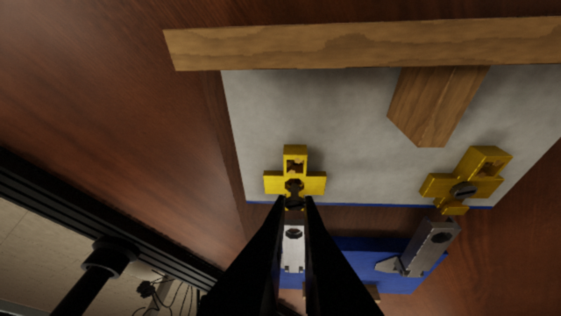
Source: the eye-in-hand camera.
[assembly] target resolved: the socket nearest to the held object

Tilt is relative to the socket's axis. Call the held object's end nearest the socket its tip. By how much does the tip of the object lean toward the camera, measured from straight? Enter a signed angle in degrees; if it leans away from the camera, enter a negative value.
12°
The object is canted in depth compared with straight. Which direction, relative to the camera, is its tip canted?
Toward the camera
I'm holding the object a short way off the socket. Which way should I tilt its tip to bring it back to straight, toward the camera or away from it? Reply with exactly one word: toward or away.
away
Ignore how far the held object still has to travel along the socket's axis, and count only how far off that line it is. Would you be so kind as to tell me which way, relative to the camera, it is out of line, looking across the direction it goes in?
Toward the camera
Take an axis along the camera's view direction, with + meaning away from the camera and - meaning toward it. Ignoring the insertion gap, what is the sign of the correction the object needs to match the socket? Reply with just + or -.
+
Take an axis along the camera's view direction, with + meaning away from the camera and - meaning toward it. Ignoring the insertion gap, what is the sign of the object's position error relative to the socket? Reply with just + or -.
-
